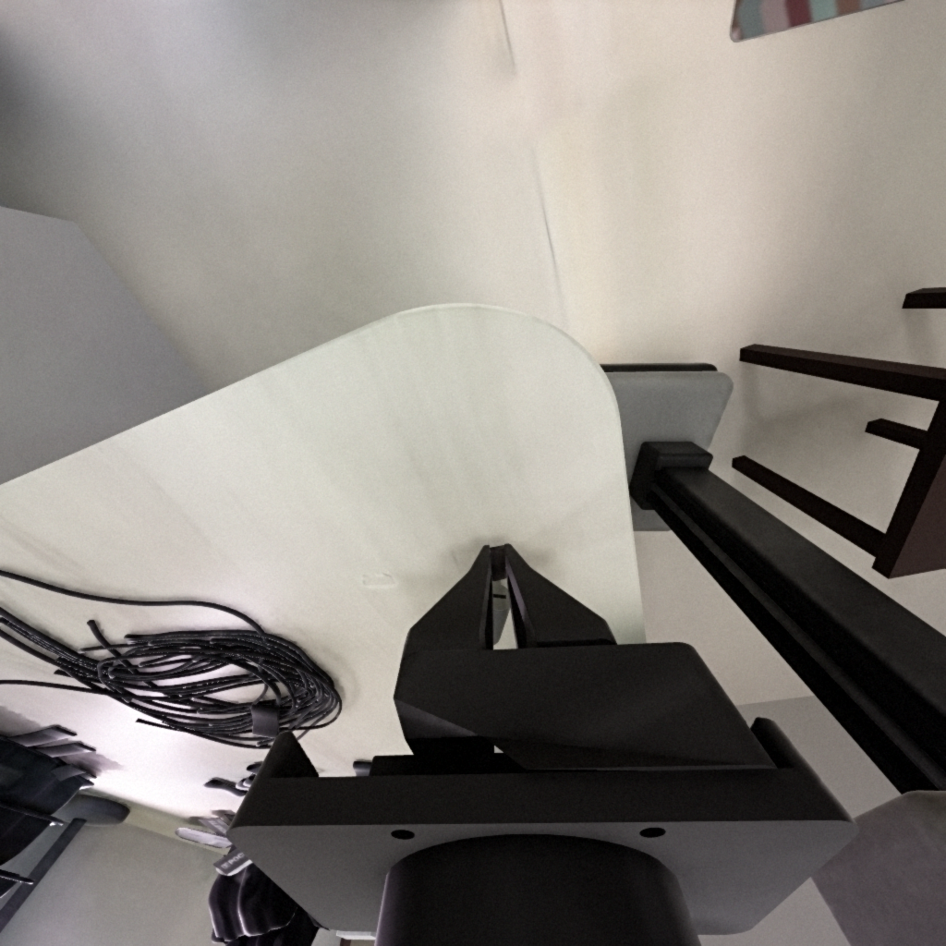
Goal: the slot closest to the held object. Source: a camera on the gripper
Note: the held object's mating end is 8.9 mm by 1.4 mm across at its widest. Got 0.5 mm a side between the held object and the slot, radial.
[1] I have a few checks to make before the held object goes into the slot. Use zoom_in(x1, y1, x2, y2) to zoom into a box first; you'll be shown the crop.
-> zoom_in(460, 540, 560, 640)
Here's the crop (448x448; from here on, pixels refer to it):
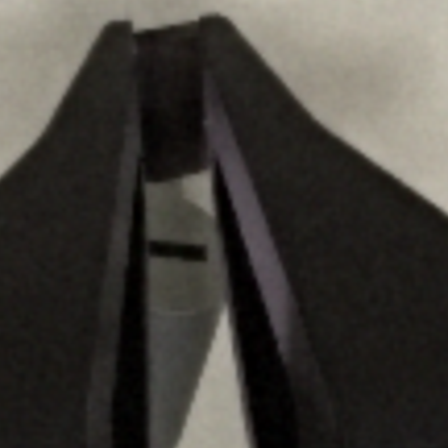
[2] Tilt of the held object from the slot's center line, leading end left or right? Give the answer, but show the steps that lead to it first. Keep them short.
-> Leading end at [177, 175]
20 mm back along its center line: [164, 31]
If it were straight, that would be at [212, 50]
The difference has a component of 52.4 px left
At about 9.15 px/mm, that's 52.4 / 9.15 = 5.7 mm
Its tail end leans asin(5.7 / 20) = 17° that way, so its leading end points right
Answer: right
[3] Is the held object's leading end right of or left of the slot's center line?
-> left
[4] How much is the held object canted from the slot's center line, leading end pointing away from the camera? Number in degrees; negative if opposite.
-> -4
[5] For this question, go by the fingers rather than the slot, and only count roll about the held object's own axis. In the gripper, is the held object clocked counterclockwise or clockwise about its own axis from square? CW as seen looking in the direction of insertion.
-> counterclockwise
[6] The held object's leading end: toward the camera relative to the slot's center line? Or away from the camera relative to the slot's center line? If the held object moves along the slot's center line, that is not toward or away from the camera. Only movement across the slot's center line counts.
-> toward
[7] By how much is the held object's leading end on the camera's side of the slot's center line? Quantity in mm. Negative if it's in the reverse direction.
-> 2.9
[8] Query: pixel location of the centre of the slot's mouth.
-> [167, 249]
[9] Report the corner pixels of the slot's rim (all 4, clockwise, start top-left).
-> [128, 237], [205, 246], [207, 262], [129, 253]
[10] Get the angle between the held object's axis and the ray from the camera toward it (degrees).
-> 49 deg
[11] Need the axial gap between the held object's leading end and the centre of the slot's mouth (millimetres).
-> 16.0 mm
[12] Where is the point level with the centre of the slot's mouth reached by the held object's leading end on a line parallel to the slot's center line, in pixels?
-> [151, 264]
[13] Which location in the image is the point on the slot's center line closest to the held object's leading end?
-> [193, 161]
